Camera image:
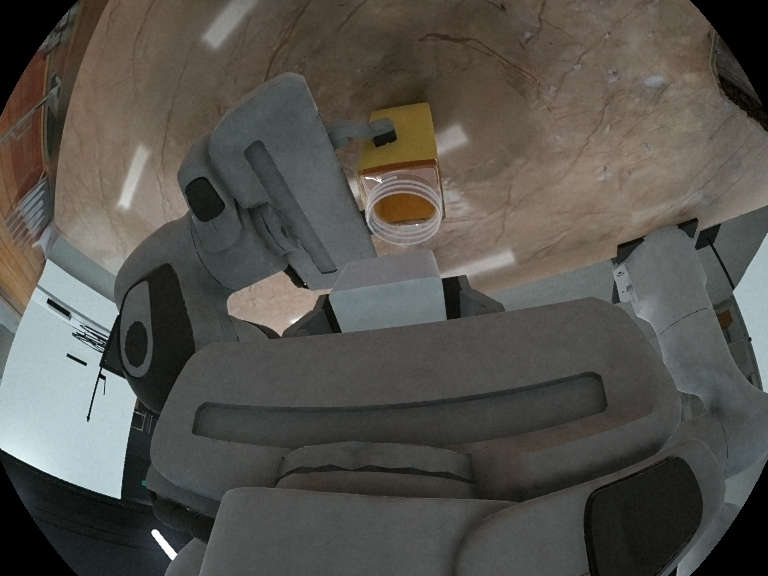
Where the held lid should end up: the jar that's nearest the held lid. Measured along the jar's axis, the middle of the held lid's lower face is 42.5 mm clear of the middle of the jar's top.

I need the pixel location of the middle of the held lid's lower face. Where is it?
(396, 292)

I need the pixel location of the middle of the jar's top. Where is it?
(403, 220)

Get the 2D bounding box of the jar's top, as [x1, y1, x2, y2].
[366, 191, 441, 245]

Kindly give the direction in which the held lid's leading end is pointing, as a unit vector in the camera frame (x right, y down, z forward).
[0.08, -0.53, 0.84]

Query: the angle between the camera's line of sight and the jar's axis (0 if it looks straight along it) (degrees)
44

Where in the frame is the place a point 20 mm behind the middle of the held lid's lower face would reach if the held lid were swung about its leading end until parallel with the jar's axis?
(395, 322)

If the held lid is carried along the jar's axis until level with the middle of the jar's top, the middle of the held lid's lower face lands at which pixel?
(398, 240)

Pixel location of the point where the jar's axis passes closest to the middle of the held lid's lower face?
(402, 274)

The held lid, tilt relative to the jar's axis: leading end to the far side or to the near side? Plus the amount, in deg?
25 degrees to the far side

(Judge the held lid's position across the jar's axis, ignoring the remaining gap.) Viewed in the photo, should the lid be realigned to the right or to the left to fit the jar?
Right

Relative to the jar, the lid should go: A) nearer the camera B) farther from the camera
A

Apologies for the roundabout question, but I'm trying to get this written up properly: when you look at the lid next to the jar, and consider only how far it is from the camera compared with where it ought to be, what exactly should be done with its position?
Move it closer to the camera
